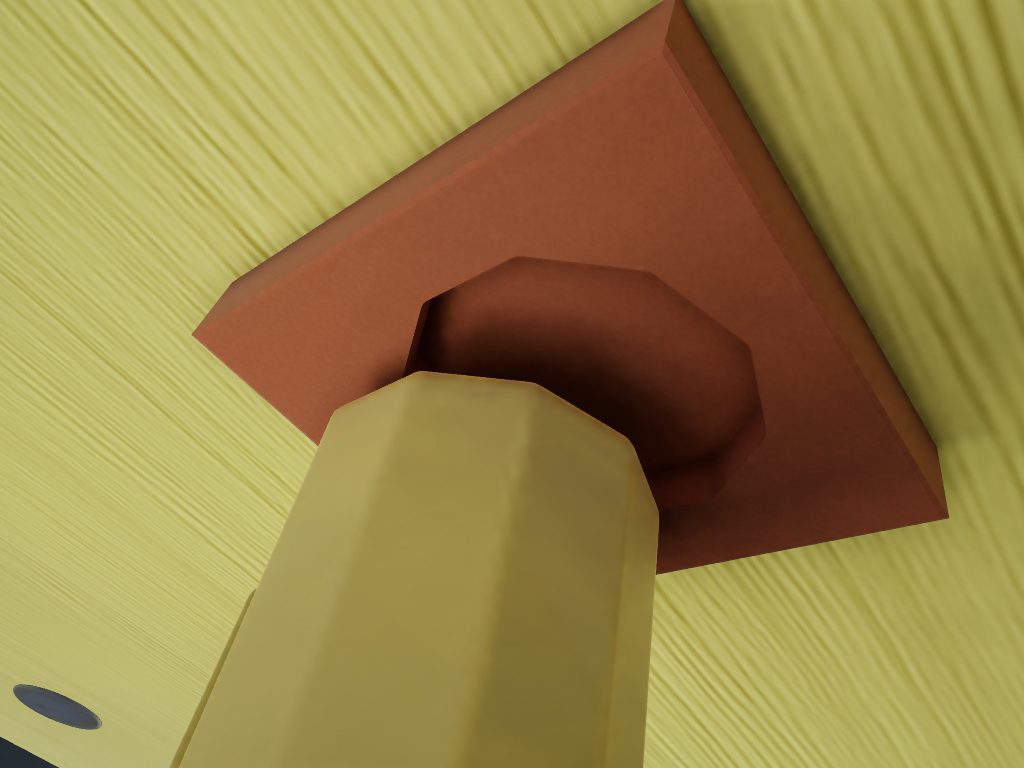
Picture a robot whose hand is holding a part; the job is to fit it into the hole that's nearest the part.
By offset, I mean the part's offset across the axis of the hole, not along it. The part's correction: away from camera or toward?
Toward the camera.
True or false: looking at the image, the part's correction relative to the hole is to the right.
True
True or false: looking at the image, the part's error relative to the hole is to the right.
False
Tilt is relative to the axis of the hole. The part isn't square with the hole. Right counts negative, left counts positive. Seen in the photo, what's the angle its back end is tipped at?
-4°
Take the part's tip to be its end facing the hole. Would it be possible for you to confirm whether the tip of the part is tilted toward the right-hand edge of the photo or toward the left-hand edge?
It is tilted toward the left-hand edge.
